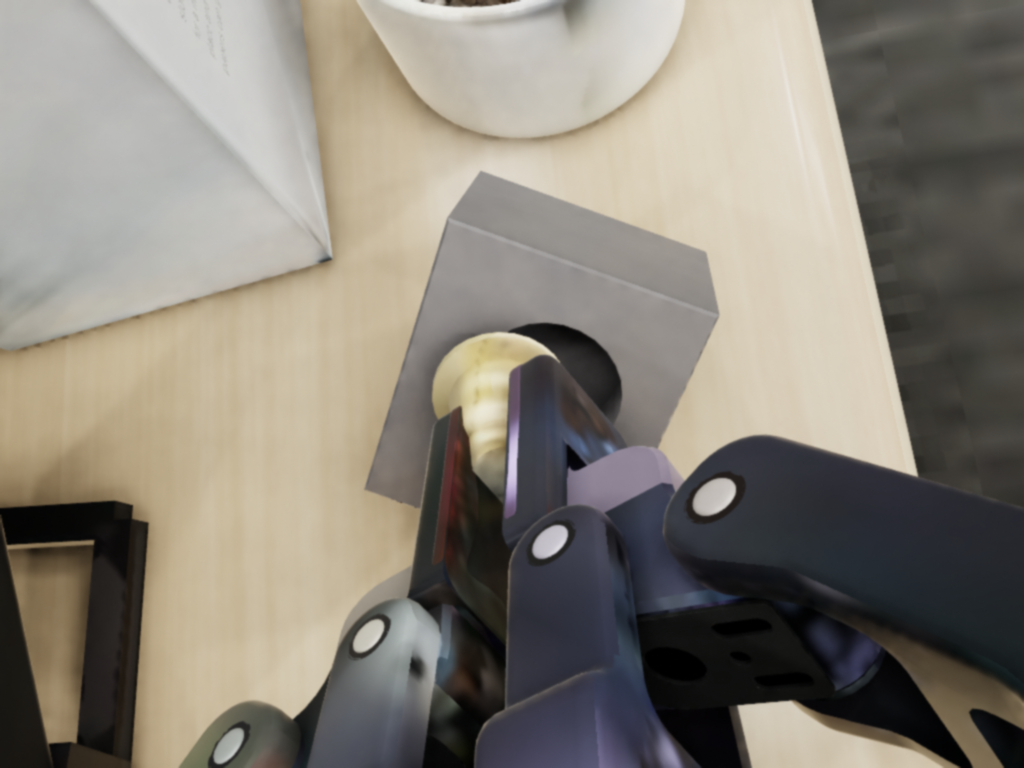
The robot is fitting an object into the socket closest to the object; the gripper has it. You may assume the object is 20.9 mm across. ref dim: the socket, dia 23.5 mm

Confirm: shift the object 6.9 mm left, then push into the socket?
Not yet. That move goes the wrong way. Tilt the object's rear end 9° left and 4° toward the camera, pivoting on its leading end. Move the object 6.9 mm right. Then guide it straight in.
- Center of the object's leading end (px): [500, 392]
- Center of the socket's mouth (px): [546, 393]
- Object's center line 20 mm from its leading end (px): [500, 469]
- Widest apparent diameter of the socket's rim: 151 px
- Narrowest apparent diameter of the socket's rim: 135 px
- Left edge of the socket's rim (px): [473, 373]
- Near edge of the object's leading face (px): [516, 333]
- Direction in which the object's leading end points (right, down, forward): [-0.01, -0.51, 0.86]
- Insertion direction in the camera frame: [0.12, -0.42, 0.90]
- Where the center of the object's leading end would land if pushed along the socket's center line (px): [503, 383]
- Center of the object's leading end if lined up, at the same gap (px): [544, 402]
